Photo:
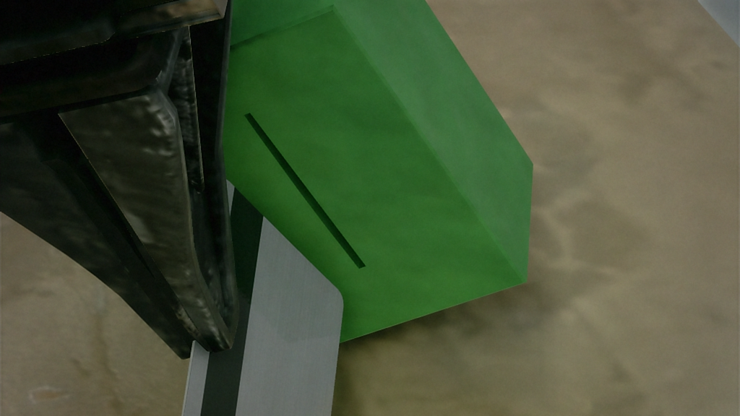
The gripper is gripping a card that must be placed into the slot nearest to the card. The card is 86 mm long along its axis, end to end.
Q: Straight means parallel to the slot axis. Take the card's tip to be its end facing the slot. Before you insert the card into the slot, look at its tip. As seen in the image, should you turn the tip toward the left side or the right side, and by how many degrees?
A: The right side, 2 degrees
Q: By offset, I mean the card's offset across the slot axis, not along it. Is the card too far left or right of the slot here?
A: left
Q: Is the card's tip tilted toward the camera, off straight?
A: Yes.
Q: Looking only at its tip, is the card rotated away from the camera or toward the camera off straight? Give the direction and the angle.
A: Toward the camera, 10°
